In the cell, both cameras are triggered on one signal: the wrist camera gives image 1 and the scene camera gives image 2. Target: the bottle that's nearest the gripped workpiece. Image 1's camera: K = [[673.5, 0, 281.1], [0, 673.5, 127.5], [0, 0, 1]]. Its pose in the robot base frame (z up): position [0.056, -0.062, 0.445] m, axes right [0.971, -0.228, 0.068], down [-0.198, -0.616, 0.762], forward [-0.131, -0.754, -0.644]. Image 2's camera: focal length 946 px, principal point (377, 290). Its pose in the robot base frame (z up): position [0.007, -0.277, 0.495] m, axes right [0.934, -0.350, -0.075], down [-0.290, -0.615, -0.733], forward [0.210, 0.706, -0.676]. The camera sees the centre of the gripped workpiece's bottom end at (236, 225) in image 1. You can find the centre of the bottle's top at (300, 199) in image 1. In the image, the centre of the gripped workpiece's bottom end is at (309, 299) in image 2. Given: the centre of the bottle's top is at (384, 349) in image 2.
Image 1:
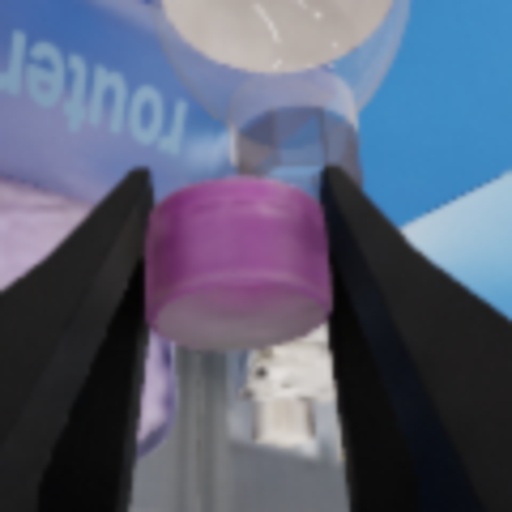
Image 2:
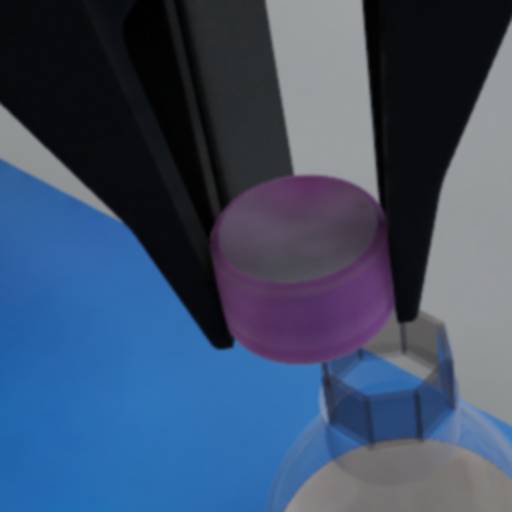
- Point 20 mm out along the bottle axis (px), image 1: (310, 298)
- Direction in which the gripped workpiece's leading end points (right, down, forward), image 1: [-0.07, -0.79, 0.61]
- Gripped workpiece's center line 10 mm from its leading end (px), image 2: (302, 258)
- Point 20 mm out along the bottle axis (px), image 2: (375, 263)
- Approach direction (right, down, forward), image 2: [0.08, 0.73, 0.68]
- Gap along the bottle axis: 8.6 mm
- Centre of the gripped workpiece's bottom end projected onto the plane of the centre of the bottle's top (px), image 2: (315, 334)
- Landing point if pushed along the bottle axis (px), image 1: (235, 183)
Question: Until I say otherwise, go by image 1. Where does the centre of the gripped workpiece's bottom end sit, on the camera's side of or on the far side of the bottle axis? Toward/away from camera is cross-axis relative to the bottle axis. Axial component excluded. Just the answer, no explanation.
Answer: Camera's side
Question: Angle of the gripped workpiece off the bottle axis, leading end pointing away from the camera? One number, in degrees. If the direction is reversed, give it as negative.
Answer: -2
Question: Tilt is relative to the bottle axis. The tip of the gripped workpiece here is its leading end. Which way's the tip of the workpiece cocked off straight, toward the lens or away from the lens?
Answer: Toward
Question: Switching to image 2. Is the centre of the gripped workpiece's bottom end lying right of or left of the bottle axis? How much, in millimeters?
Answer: 11.8 mm left
